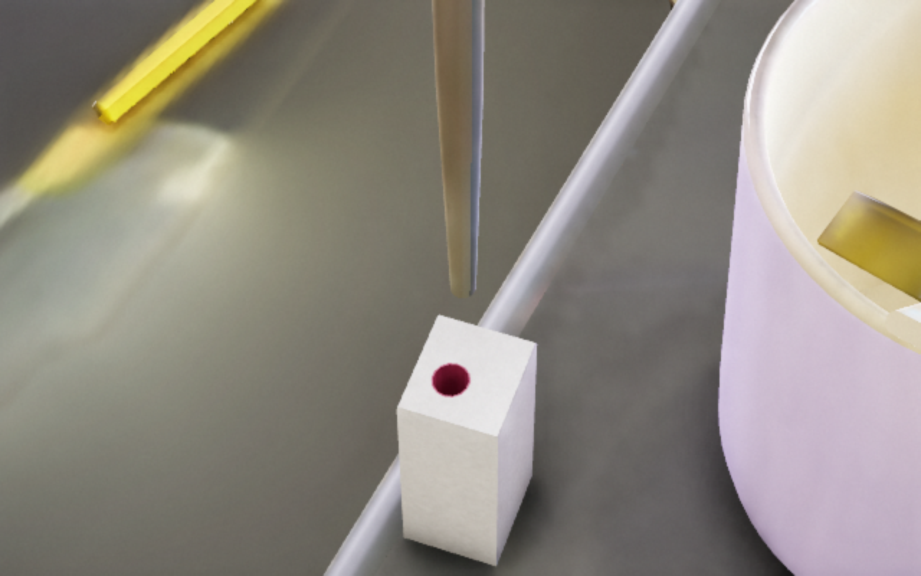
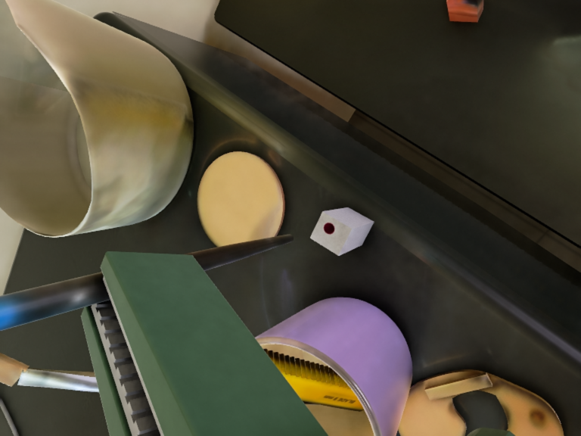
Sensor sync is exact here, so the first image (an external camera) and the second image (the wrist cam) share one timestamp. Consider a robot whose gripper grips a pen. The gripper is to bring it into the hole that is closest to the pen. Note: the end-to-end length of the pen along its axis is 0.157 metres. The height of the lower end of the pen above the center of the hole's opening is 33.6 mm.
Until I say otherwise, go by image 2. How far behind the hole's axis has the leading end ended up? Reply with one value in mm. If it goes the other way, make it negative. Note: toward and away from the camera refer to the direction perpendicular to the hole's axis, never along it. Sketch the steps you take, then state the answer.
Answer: Image 2: leading end at (290, 237), hole at (329, 228)
Image 1: leading end at (463, 291), hole at (450, 380)
Let g be the gap along the axis, d the offset away from image 2's camera, and s the offset downward in image 2
s ≈ -0.4 mm
In image 2 it looks 19.0 mm out along the axis: 0.39 g + 0.92 d = 19.0
In image 1 it looks 13.3 mm out along the axis: 0.55 g - 0.77 d + 0.33 s = 13.3
Solving: g = 33.5 mm, d = 6.5 mm
Answer: 6.5
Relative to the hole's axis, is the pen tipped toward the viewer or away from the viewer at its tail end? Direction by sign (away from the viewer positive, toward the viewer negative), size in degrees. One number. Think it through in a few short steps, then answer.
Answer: Leading end at (290, 237)
50 mm back along its center line: (227, 254)
If it were straight, that would be at (226, 254)
The difference has a component of 0.8 px toward the viewer
At about 2.16 px/mm, that's 0.8 / 2.16 = 0.4 mm
Its tail end leans asin(0.4 / 50) = 0° that way
Answer: 0
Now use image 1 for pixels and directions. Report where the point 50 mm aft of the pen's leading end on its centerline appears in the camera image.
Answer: (459, 72)
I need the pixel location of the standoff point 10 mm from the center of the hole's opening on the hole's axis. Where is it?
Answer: (450, 346)
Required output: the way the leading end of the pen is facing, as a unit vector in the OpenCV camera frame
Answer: [0.01, 0.58, 0.81]
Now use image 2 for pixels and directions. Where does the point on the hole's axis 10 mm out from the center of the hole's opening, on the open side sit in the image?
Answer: (322, 230)
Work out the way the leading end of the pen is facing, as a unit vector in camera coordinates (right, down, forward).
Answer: [0.47, -0.07, 0.88]
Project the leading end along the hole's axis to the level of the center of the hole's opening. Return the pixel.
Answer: (318, 230)
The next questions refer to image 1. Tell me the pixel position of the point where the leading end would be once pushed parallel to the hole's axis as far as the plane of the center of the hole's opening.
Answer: (464, 410)
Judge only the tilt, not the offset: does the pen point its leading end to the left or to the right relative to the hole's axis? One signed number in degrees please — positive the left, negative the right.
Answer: 0
